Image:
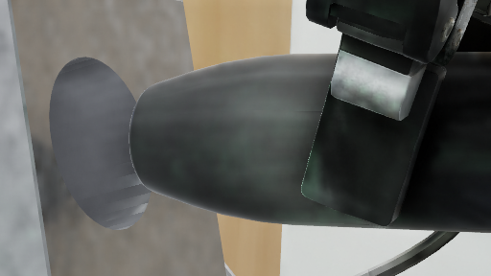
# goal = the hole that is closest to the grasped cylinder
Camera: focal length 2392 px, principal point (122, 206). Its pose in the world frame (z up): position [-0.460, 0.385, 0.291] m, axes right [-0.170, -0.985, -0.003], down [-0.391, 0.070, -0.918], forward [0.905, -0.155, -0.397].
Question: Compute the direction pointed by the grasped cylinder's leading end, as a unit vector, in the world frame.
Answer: [0.60, 0.78, -0.17]

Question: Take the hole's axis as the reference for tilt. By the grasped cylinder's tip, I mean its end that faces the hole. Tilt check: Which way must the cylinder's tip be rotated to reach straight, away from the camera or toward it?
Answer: The tip must be rotated 1.7° away from the camera.

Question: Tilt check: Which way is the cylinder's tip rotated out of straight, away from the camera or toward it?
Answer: The tip is rotated 1.7° toward the camera.

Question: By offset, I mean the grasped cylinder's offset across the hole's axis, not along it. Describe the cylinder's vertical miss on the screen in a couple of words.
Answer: Too far down

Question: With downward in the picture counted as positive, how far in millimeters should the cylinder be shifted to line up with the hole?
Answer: -1.9 mm

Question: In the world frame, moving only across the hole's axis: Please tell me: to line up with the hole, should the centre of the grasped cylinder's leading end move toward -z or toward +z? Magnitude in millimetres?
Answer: 1.4 mm +z

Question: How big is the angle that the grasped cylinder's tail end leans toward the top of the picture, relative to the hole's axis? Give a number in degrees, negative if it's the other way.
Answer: -14.0

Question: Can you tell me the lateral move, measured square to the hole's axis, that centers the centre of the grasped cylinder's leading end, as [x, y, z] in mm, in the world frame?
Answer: [1.7, -0.5, 1.4]

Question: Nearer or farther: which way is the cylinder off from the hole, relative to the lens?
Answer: Nearer

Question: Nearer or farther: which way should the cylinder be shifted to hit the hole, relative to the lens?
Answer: Farther

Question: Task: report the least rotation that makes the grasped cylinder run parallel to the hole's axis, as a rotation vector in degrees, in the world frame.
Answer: [-11, 9, 1]
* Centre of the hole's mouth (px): (102, 143)
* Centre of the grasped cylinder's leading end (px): (151, 137)
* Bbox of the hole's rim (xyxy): [49, 56, 152, 230]
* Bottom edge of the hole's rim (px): (126, 228)
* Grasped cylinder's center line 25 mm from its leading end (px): (246, 138)
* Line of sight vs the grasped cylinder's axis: 61.1°
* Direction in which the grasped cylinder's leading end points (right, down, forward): [-0.87, -0.02, 0.49]
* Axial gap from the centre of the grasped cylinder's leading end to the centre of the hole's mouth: 14.4 mm
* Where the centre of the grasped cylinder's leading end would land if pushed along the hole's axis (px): (101, 151)
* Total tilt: 14.1°
